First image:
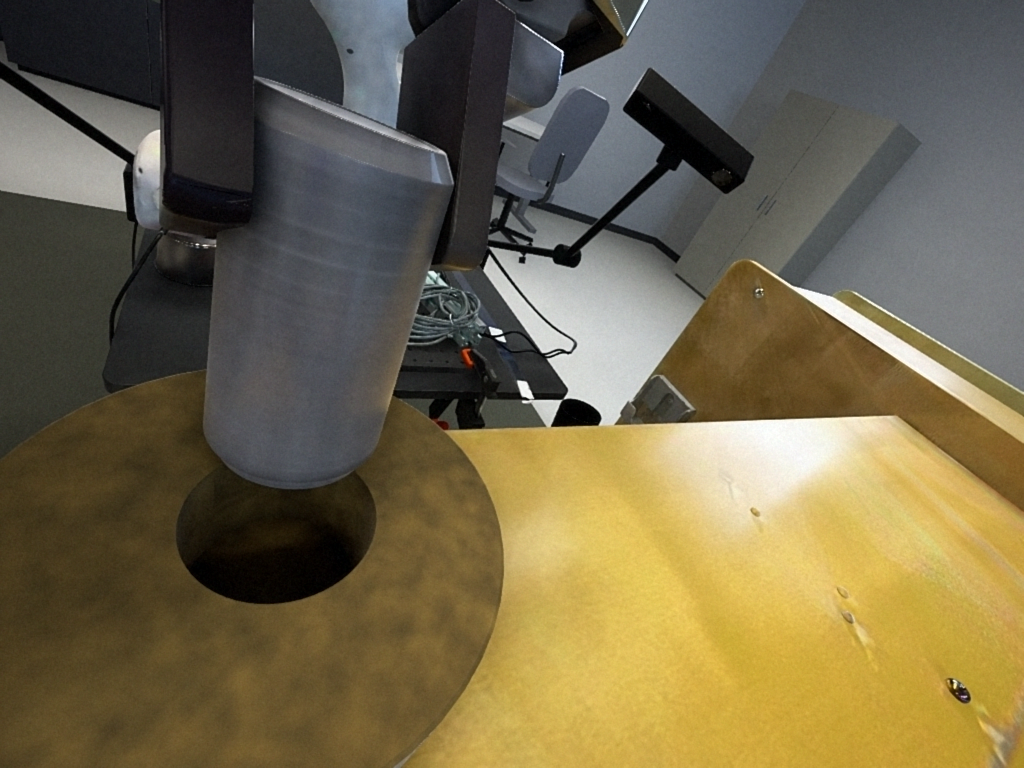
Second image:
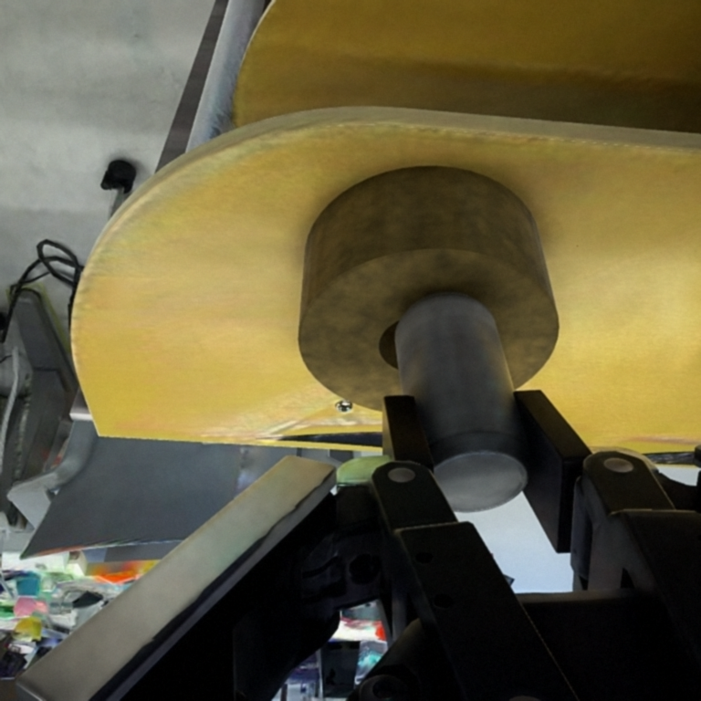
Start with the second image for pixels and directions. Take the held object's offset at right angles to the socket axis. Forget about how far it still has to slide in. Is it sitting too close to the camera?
Yes
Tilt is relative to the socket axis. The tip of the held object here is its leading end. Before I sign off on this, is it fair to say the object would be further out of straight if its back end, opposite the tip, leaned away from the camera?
No
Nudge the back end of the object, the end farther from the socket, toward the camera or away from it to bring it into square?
Away from it
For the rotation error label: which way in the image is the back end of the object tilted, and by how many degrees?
Right, 3.9°
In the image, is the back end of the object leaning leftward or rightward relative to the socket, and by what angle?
Rightward, 3.9°
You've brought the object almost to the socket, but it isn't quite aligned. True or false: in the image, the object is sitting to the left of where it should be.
False
